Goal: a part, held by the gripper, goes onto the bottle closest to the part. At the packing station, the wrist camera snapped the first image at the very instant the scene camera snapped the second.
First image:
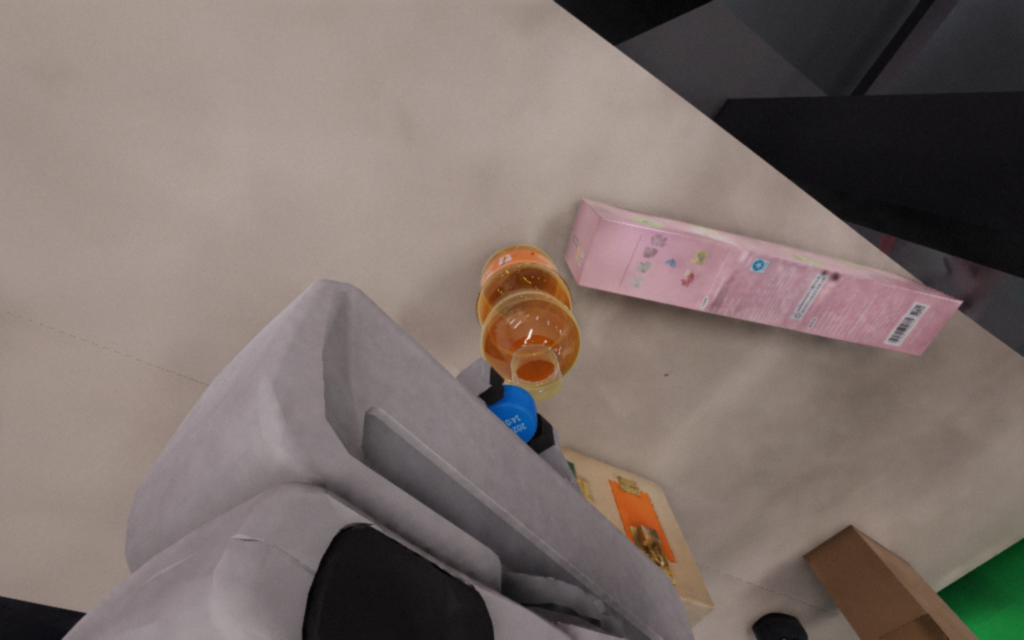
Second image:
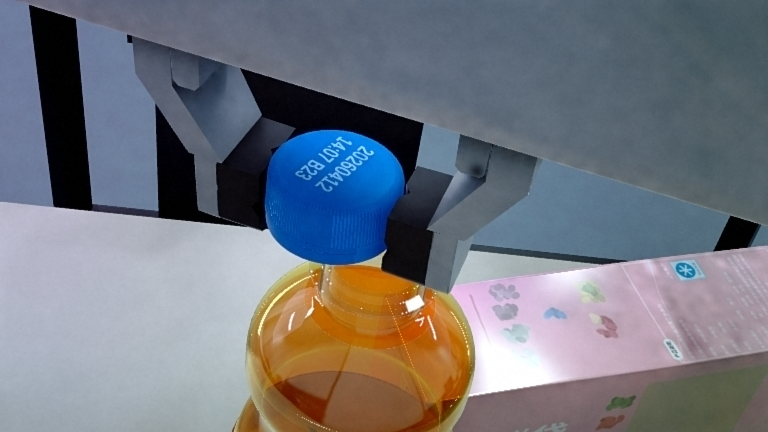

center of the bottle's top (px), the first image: (536, 374)
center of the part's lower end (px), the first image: (506, 408)
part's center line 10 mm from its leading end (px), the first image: (507, 421)
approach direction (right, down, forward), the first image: [-0.05, -0.45, 0.89]
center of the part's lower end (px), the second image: (332, 220)
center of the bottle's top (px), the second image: (377, 258)
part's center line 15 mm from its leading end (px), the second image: (338, 164)
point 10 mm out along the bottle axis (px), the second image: (382, 226)
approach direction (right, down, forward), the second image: [-0.13, 0.75, 0.65]
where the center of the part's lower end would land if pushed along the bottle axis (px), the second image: (323, 290)
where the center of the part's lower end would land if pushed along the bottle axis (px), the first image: (505, 382)

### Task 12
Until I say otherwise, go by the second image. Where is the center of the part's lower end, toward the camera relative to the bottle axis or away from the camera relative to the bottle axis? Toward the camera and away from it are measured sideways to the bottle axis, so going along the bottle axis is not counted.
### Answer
toward

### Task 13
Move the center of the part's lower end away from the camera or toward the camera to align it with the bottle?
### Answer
away
